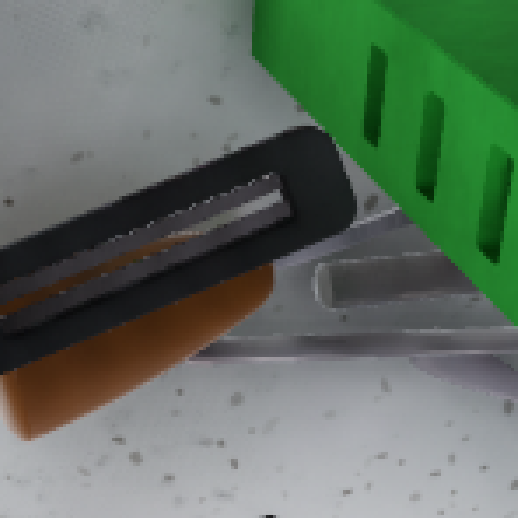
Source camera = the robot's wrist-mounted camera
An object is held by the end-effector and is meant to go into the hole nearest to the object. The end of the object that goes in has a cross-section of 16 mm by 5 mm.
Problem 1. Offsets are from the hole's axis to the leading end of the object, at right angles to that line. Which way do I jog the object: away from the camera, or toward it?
away
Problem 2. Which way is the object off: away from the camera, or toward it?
toward
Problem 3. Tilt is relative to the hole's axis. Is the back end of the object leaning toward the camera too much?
No
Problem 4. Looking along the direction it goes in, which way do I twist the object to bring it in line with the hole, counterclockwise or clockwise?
Twist it 26° clockwise.
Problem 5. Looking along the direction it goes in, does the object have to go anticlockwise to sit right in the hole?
No
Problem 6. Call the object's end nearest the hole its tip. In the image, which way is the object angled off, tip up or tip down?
Tip up
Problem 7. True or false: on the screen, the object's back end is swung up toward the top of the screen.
False
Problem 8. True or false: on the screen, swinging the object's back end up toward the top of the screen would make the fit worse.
False
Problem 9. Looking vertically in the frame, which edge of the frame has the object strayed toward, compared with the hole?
The bottom edge
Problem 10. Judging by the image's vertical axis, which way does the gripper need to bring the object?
Up
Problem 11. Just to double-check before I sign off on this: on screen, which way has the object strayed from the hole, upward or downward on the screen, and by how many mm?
Downward, 1.6 mm
